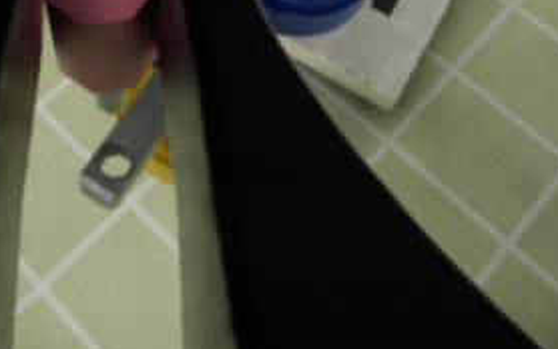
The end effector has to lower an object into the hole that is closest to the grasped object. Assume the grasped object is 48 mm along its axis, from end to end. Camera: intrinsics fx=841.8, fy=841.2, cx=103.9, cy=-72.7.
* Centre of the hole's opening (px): (115, 160)
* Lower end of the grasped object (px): (112, 109)
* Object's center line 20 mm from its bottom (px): (107, 61)
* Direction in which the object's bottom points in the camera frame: [0.04, 0.55, 0.83]
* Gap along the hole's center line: 27.9 mm
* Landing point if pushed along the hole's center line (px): (114, 163)

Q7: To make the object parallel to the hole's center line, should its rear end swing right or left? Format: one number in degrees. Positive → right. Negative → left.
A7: +0.8

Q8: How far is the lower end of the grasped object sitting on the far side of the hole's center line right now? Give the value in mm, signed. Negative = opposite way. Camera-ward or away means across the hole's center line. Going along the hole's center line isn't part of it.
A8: -0.6
